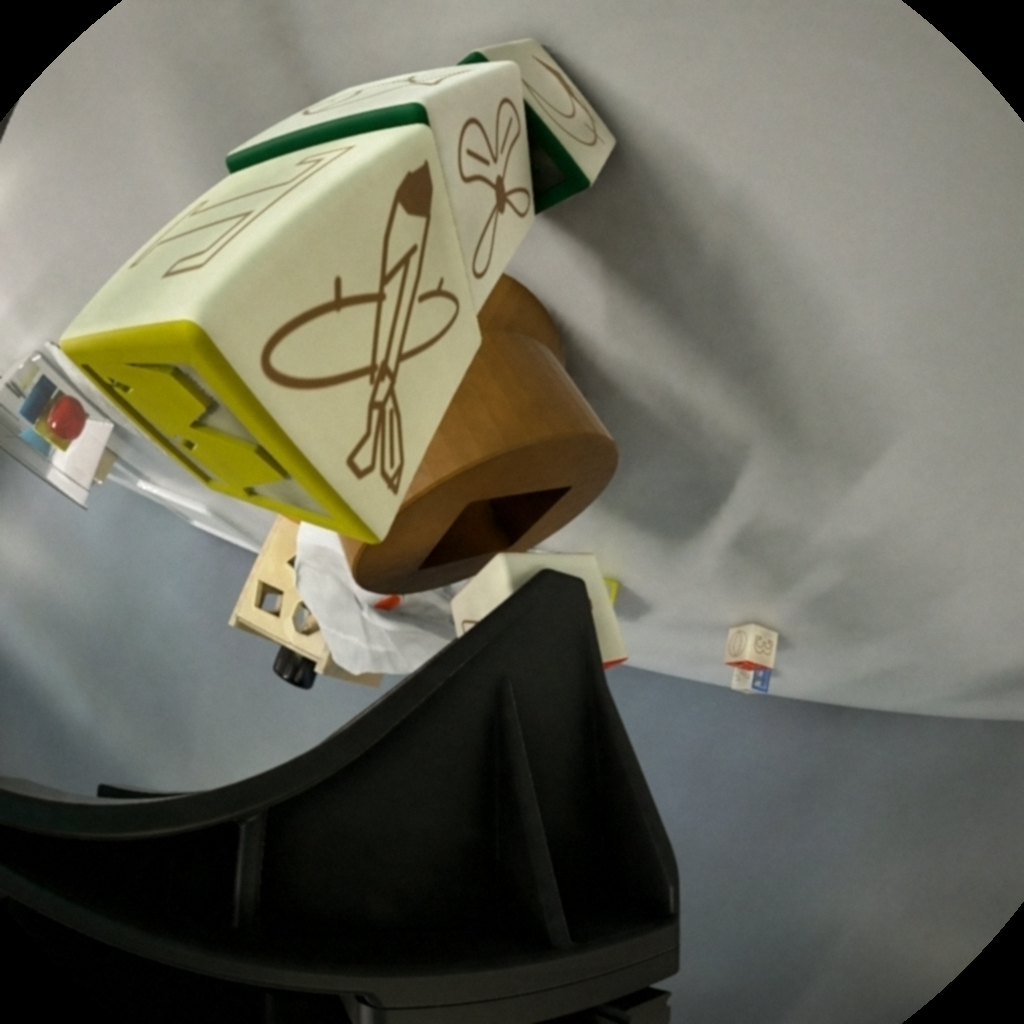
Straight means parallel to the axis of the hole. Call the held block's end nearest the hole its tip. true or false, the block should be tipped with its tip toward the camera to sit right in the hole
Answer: true
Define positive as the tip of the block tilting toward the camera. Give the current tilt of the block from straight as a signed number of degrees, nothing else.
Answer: -9
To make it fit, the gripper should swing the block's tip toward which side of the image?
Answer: Left
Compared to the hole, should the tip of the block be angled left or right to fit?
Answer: Left.
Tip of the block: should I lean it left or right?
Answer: Left.
